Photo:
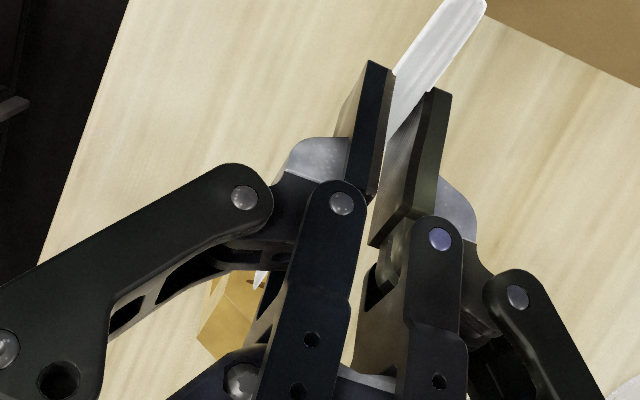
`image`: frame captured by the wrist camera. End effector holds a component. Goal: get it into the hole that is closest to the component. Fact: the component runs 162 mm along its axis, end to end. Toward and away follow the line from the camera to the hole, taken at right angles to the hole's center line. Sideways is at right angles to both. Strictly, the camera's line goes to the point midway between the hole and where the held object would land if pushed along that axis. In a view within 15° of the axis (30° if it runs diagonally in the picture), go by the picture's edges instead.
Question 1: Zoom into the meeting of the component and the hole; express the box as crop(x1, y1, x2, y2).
crop(210, 240, 310, 340)
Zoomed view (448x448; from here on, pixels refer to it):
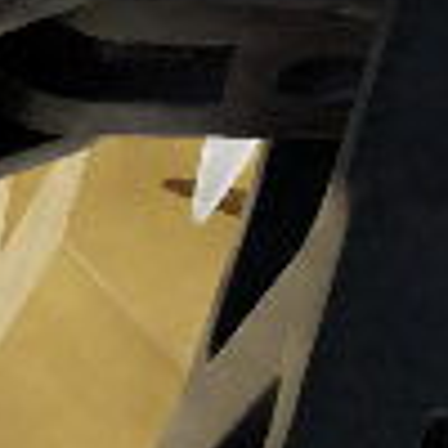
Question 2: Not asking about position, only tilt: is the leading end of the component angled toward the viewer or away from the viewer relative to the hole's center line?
Away
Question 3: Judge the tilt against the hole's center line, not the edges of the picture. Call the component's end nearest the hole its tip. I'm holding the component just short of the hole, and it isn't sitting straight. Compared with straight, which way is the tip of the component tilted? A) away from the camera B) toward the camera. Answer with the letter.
A
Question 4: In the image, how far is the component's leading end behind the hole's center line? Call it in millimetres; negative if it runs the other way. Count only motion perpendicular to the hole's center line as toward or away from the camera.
-5
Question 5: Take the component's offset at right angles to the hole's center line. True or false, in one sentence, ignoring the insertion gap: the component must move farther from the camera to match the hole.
True, it must move farther from the camera.
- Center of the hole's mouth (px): (281, 218)
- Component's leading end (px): (288, 247)
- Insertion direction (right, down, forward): [-0.41, 0.61, 0.68]
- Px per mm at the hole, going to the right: 10.9
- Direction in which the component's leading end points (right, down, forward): [-0.30, 0.49, 0.82]
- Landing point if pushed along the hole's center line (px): (274, 265)
